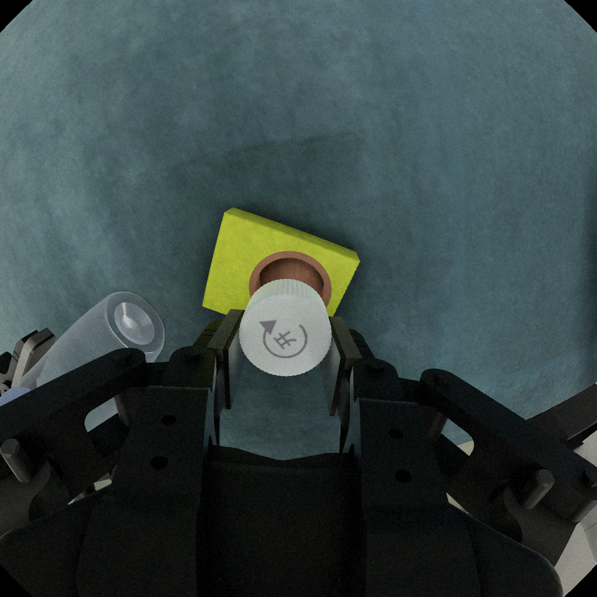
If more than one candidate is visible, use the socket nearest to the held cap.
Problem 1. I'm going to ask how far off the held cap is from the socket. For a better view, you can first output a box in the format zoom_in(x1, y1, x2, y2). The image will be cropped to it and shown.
zoom_in(210, 230, 370, 390)
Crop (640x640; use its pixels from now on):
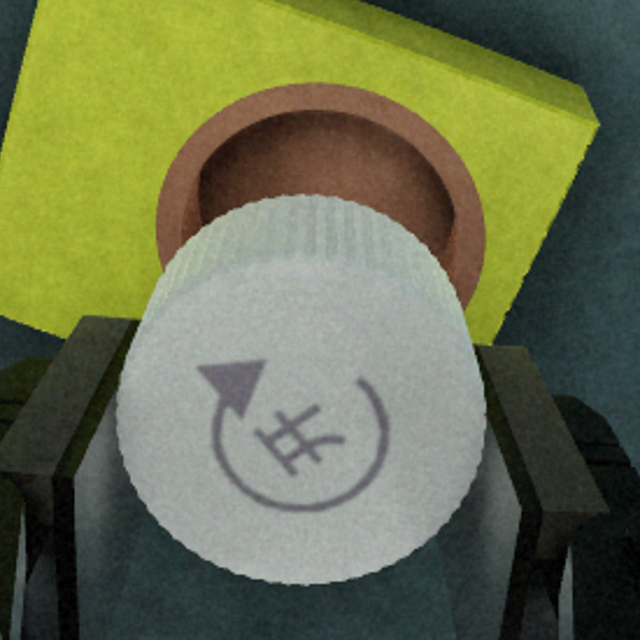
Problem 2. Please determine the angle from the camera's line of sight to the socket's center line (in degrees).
26
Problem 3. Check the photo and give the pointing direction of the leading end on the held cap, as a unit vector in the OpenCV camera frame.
[-0.02, -0.32, 0.95]
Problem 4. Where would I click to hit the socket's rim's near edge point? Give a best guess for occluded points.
(342,112)
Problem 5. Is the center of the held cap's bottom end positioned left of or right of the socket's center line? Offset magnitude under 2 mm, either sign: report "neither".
neither
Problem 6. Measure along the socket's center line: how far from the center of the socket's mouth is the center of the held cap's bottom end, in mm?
24.1 mm
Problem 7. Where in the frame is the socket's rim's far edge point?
(298,358)
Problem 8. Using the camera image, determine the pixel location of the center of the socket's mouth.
(318,242)
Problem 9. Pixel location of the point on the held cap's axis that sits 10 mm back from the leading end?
(302,393)
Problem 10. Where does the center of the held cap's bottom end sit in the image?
(304,350)
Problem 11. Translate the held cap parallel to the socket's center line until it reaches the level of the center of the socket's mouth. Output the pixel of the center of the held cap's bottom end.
(323,242)
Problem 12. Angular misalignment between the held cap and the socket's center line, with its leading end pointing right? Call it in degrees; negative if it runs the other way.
-3
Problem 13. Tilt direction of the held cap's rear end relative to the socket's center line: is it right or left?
right
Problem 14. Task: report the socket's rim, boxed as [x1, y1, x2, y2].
[181, 109, 458, 360]
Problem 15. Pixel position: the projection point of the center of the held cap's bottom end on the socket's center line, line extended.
(299,350)
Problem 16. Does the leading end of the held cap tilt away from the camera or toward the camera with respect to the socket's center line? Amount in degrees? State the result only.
10° away
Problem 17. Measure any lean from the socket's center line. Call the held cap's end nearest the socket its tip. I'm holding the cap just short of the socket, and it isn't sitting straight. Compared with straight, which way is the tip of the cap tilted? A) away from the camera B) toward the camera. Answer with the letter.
A
